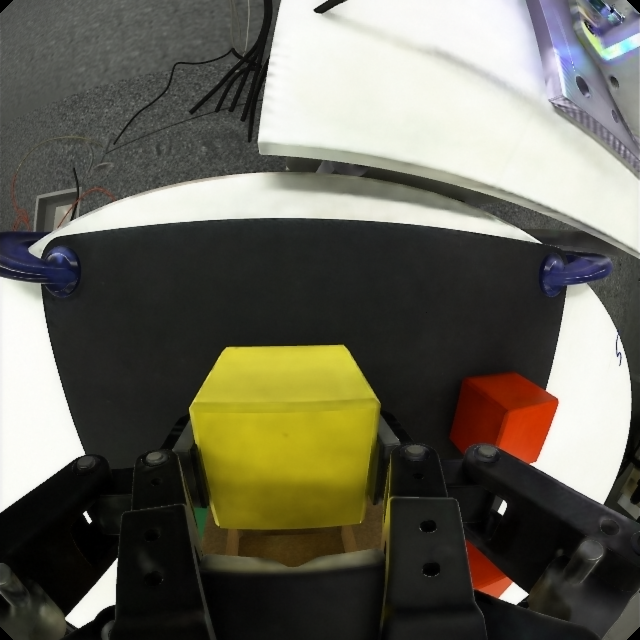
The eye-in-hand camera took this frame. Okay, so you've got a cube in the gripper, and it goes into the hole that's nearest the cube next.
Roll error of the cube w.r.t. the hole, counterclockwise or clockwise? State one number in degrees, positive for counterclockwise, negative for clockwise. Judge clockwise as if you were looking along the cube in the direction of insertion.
-1.1
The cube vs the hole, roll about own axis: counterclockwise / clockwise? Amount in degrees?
Clockwise, 1.1 degrees
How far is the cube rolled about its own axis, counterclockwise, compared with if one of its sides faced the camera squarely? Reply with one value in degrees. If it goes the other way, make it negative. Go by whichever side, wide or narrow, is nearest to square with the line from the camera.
-1.3
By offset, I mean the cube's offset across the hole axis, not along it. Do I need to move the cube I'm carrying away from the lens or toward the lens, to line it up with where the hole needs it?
I need to move it toward the lens.
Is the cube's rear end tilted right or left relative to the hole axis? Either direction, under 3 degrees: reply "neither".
neither
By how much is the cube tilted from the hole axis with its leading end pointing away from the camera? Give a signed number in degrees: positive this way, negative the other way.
-1.2
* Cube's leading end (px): (288, 483)
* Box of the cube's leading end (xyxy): [217, 444, 363, 530]
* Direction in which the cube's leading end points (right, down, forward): [-0.01, 0.97, 0.22]
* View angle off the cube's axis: 46.5 degrees
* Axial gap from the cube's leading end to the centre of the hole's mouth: 25.3 mm
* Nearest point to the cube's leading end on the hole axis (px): (288, 510)
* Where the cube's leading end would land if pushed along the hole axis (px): (290, 522)
